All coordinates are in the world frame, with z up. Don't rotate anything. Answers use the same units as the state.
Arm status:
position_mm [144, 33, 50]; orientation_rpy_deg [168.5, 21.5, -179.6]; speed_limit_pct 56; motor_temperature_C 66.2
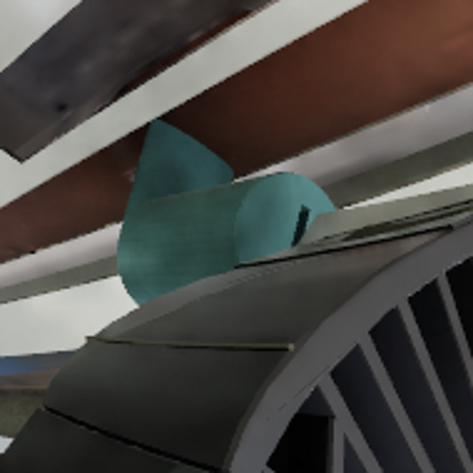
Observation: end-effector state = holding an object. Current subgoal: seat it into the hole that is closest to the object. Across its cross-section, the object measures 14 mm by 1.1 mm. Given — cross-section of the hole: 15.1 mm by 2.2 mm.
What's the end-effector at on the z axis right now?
50
